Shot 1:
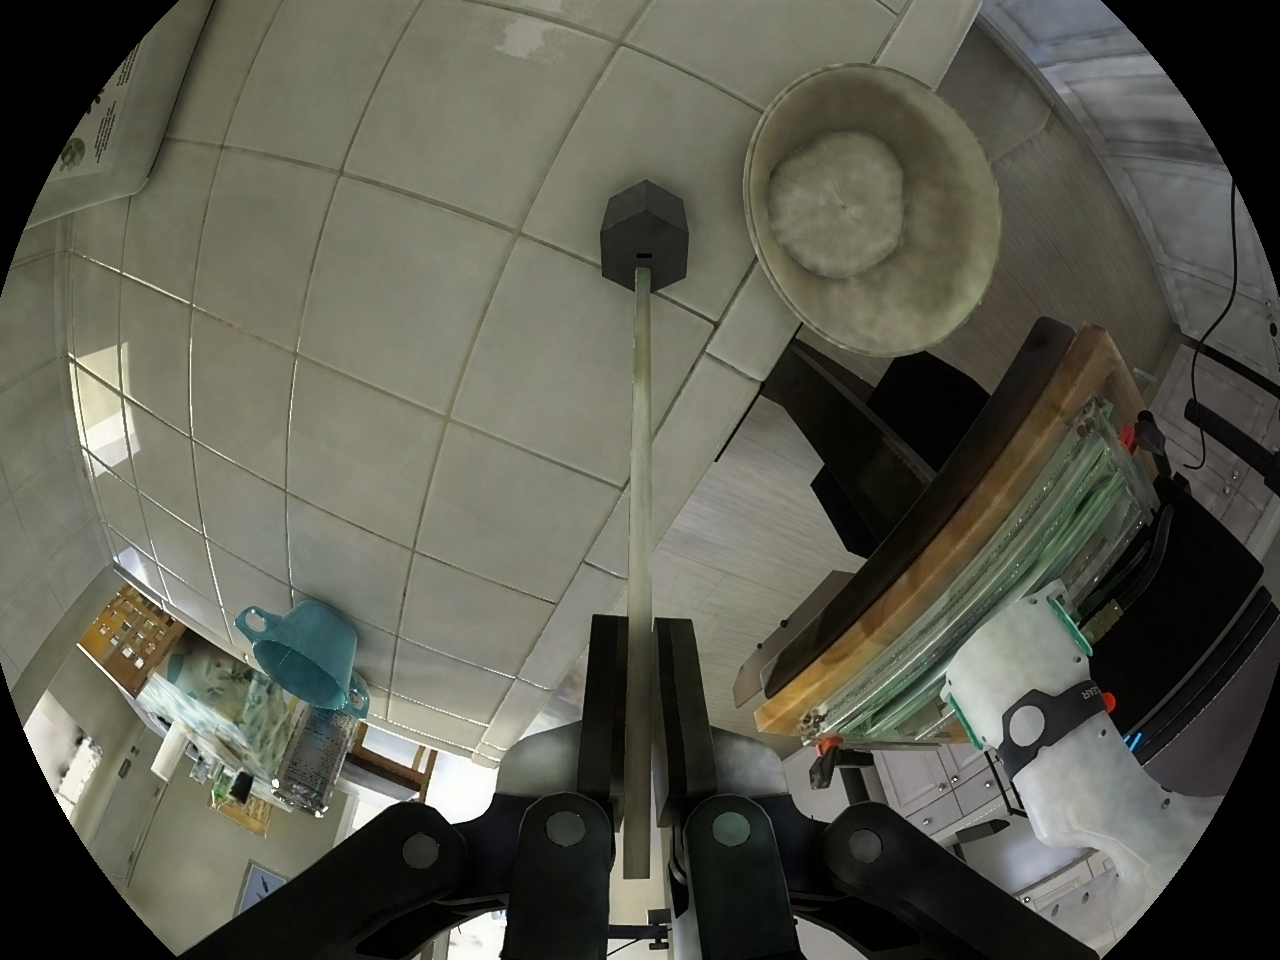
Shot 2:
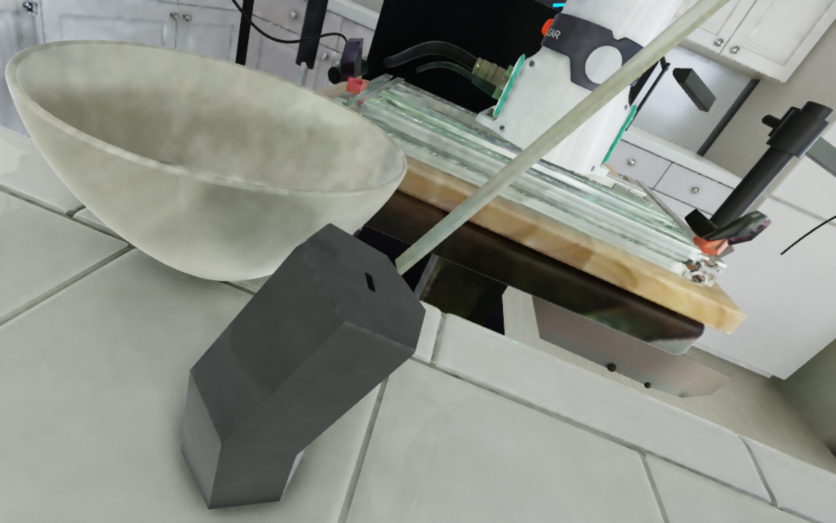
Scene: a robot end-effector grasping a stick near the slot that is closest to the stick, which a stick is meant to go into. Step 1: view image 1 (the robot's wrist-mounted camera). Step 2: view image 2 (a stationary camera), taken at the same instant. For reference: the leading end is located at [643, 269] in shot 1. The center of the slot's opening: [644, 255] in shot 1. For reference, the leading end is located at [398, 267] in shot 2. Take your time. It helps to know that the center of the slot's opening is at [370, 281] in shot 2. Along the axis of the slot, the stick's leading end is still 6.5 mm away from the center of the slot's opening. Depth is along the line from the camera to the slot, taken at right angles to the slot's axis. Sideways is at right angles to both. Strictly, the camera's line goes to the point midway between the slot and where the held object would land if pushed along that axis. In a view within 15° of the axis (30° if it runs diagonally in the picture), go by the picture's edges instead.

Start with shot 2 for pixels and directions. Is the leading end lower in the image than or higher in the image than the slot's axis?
lower

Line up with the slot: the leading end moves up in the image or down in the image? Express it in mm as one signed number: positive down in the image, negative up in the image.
-2.0

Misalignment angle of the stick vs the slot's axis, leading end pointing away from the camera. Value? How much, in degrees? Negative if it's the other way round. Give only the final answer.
-4.1

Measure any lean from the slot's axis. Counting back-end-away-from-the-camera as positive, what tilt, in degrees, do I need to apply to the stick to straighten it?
-4.1 degrees

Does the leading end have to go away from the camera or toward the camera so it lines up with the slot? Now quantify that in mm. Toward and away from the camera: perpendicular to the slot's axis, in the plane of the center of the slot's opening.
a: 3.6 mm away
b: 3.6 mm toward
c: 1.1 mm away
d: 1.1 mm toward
d

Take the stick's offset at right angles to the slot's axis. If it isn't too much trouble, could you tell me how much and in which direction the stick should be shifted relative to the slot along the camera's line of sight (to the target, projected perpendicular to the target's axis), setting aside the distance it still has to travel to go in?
1.1 mm toward the camera

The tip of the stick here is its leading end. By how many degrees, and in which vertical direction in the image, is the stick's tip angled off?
4.3° up

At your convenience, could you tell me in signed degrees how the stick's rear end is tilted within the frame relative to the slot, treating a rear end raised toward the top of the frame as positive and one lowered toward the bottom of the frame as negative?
-4.3°

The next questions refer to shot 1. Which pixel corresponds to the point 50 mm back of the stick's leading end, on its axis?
[642, 367]

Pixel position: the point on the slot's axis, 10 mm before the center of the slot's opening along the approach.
[643, 267]

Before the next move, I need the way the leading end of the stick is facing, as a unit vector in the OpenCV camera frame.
[0.01, -0.86, 0.52]

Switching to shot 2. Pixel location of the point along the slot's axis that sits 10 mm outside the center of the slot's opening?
[400, 251]

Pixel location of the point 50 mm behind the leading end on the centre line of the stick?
[599, 97]

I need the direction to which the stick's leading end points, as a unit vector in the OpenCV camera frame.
[-0.74, 0.62, 0.26]

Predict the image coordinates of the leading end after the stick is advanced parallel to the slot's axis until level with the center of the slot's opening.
[378, 286]

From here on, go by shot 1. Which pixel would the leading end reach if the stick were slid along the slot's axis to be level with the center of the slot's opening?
[643, 261]

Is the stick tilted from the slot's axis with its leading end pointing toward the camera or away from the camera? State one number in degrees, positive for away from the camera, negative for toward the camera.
-5.9

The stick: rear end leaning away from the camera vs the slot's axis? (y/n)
yes
